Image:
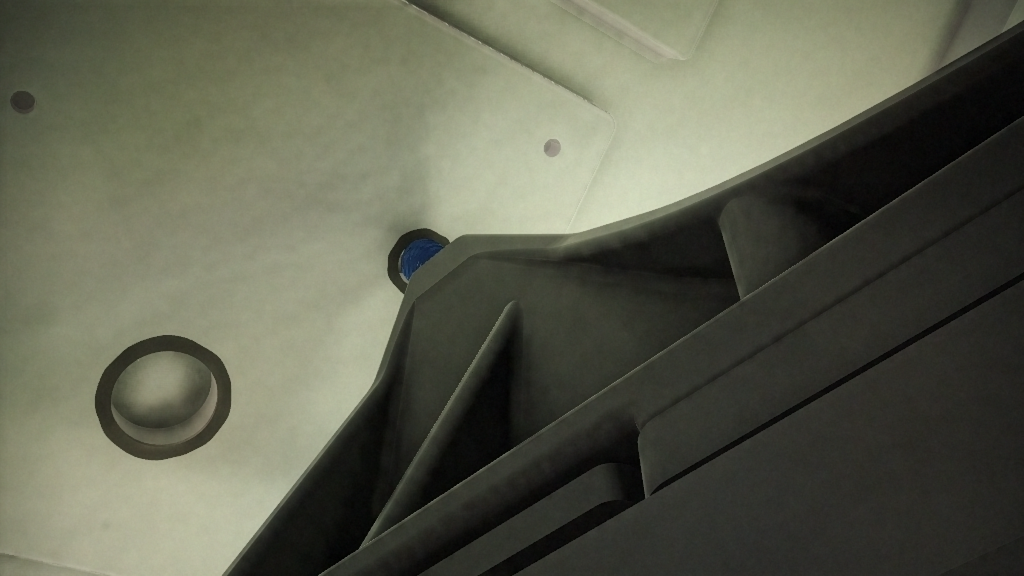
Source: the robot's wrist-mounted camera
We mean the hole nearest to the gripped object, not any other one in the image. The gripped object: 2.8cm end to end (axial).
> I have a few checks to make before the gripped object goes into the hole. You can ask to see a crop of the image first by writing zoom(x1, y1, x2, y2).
zoom(340, 170, 480, 310)
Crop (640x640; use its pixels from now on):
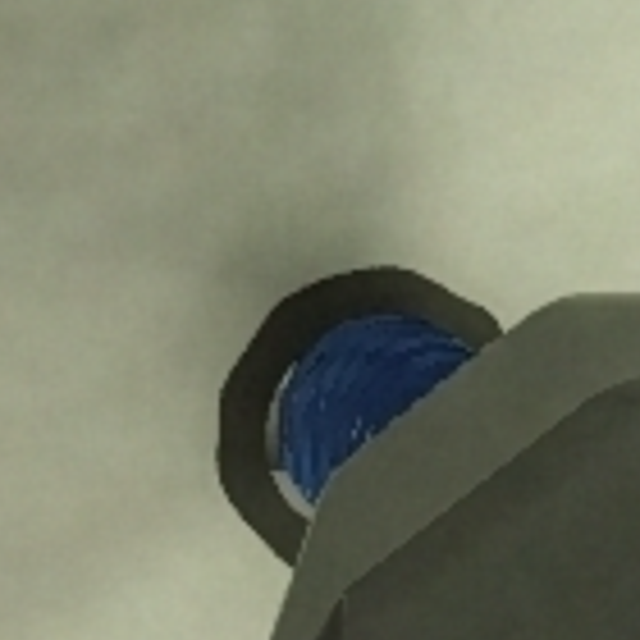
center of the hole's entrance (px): (374, 429)
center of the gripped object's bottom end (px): (375, 415)
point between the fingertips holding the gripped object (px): (613, 504)
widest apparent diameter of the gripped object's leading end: 221 px
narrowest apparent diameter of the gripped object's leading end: 202 px
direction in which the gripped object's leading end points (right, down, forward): [-0.39, -0.27, 0.88]
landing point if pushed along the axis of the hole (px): (332, 381)
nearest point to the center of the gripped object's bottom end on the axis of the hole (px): (418, 464)
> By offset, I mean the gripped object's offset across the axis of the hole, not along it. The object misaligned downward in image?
No
